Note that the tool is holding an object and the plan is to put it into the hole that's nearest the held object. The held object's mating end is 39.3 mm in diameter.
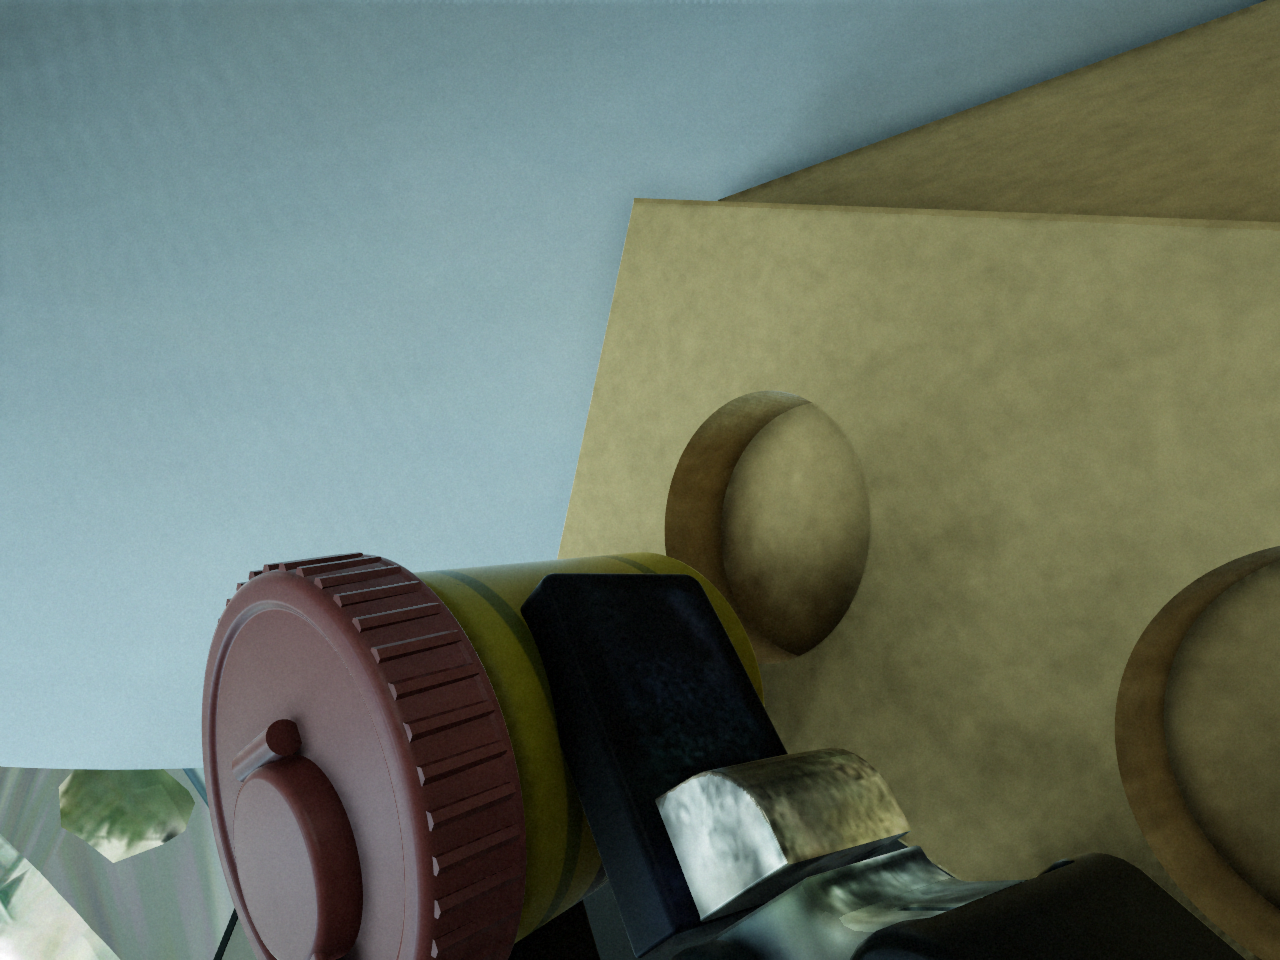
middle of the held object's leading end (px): (660, 682)
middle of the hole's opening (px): (756, 525)
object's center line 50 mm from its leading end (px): (334, 792)
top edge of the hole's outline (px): (751, 392)
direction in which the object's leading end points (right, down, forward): [0.69, -0.07, 0.72]
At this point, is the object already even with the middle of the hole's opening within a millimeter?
no
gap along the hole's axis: 14 mm
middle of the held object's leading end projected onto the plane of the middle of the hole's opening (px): (730, 676)
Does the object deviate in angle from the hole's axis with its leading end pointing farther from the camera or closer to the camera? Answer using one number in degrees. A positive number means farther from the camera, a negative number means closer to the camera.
4.6
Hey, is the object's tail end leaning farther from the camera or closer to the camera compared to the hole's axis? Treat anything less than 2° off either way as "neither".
closer
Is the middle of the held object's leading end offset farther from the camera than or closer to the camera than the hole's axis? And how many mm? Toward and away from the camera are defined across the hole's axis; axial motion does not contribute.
farther, 6 mm
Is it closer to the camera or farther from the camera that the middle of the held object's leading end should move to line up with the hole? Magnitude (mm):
closer, 6 mm
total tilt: 9.8°
